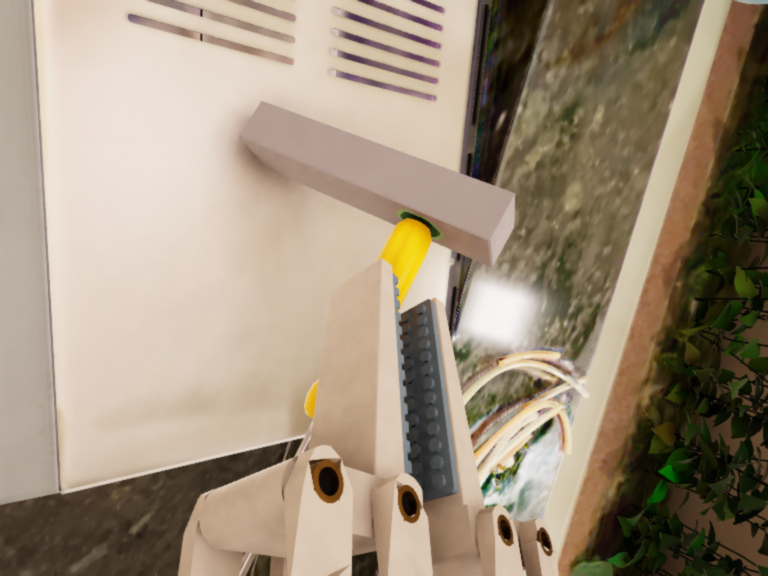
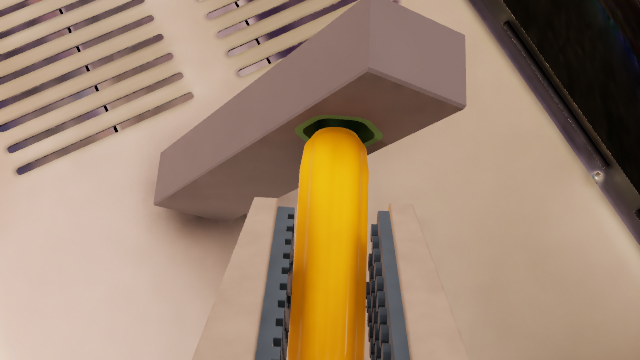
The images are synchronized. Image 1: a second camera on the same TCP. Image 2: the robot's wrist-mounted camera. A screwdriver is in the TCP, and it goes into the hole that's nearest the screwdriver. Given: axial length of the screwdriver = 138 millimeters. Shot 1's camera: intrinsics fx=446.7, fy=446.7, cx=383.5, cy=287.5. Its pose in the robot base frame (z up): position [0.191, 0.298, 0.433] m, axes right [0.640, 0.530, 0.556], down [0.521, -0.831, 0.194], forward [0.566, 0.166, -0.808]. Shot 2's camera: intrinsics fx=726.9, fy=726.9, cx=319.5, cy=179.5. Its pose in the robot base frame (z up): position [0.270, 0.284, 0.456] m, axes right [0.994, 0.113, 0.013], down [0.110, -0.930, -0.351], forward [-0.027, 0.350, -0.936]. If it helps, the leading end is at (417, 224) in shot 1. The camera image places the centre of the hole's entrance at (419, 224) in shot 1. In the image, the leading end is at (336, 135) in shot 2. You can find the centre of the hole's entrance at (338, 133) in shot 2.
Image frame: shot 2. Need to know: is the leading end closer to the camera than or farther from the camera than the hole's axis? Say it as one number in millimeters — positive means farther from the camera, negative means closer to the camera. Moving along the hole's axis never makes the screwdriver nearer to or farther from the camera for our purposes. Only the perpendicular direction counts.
0.2
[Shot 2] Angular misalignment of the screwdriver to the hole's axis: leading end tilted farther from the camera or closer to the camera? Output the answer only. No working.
farther
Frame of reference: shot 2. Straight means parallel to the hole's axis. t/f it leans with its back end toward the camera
true
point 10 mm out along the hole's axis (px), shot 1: (404, 251)
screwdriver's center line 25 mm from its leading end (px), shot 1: (382, 294)
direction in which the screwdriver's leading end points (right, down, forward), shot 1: [0.45, -0.87, 0.19]
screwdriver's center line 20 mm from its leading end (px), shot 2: (331, 228)
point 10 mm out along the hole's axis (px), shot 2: (336, 179)
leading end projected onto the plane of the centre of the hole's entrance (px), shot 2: (336, 133)
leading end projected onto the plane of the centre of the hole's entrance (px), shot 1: (418, 223)
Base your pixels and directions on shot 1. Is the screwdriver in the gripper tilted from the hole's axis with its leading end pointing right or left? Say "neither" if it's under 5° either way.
neither
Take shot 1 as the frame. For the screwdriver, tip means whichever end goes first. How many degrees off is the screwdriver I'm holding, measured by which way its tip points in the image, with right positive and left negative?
-3°
